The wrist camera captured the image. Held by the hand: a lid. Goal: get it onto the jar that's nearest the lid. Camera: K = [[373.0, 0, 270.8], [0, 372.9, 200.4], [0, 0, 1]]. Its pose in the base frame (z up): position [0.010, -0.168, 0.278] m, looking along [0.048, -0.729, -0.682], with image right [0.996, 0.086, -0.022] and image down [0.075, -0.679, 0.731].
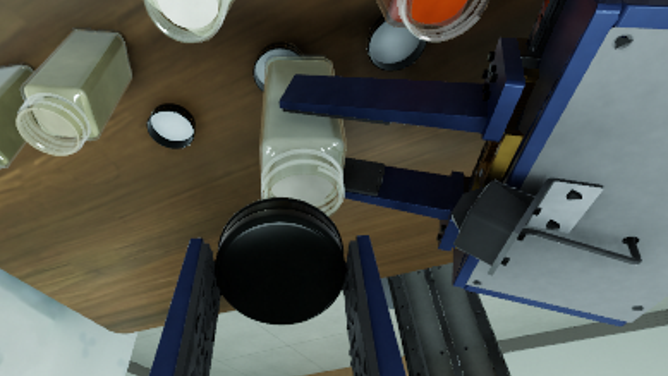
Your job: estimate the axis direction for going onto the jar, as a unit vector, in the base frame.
[0.00, 0.00, -1.00]

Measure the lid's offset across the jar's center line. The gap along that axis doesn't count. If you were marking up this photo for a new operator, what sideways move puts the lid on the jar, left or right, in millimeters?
Right, 9.1 mm

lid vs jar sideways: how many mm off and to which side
9.1 mm, left

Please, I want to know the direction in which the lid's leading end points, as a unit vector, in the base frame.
[0.05, -0.38, -0.92]

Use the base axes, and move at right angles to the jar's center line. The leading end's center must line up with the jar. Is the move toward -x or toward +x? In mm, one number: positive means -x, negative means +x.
-11.9

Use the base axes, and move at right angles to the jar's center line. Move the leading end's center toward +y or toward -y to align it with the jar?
-y

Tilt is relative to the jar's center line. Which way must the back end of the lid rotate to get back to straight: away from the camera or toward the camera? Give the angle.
Away from the camera, 23°

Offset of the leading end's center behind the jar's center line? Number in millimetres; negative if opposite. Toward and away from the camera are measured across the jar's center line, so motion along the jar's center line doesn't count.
-20.5
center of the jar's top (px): (303, 201)
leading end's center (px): (280, 253)
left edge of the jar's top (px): (263, 202)
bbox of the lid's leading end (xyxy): [218, 196, 343, 302]
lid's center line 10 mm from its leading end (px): (279, 270)
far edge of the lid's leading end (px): (282, 303)
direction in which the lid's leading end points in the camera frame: [0.04, -0.41, 0.91]
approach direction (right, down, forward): [0.02, -0.73, 0.68]
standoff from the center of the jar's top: 42.6 mm
